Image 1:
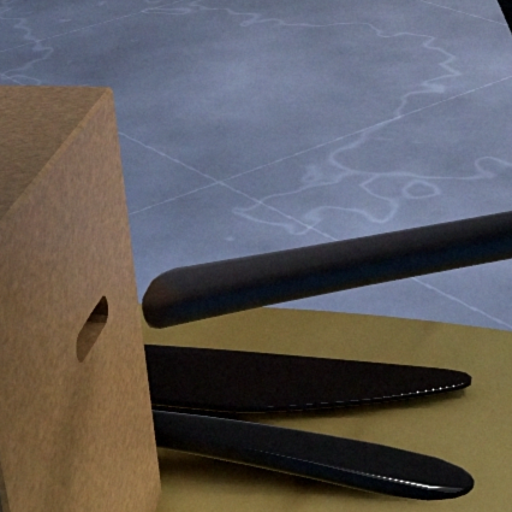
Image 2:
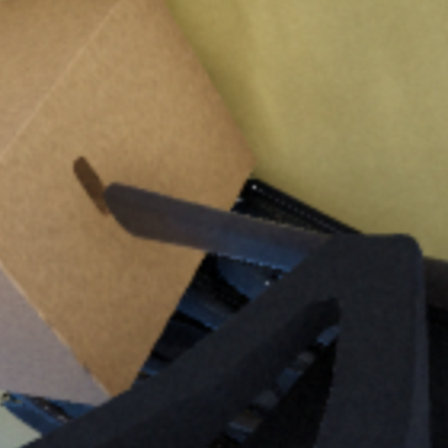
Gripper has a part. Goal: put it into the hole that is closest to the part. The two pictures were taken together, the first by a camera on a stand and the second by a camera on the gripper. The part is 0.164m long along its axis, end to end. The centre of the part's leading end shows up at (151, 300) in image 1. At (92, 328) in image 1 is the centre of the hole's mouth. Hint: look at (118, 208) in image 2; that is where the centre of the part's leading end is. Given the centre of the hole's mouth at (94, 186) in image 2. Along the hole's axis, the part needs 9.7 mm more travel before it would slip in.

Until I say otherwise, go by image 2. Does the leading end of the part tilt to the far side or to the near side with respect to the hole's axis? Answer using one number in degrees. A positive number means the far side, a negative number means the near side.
+10.1
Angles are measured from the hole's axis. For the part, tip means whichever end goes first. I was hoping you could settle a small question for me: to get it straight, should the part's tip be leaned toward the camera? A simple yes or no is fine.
Yes
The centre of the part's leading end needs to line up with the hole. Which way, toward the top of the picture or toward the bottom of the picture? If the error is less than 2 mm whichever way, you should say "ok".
up
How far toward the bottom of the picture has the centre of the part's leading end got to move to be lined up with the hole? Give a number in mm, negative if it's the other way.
-4.4
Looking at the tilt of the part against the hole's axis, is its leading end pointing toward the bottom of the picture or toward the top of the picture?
up
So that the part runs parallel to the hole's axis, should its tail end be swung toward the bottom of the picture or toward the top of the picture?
up
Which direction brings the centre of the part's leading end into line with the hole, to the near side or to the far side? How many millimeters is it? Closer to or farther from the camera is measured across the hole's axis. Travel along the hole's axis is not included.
3.4 mm to the far side
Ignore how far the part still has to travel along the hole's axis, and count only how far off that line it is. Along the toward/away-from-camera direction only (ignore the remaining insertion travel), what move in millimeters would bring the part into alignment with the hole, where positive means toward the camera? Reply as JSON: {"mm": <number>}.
{"mm": -3.4}
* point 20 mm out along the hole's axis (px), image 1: (227, 335)
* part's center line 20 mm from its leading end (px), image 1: (286, 276)
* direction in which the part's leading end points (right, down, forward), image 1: [-0.93, 0.14, 0.35]
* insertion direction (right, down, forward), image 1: [-0.97, -0.06, 0.23]
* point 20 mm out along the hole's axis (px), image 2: (170, 183)
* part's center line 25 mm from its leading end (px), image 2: (206, 229)
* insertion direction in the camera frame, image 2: [-0.77, 0.09, 0.63]
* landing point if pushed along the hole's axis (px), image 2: (82, 209)
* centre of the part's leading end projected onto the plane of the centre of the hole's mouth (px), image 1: (86, 297)
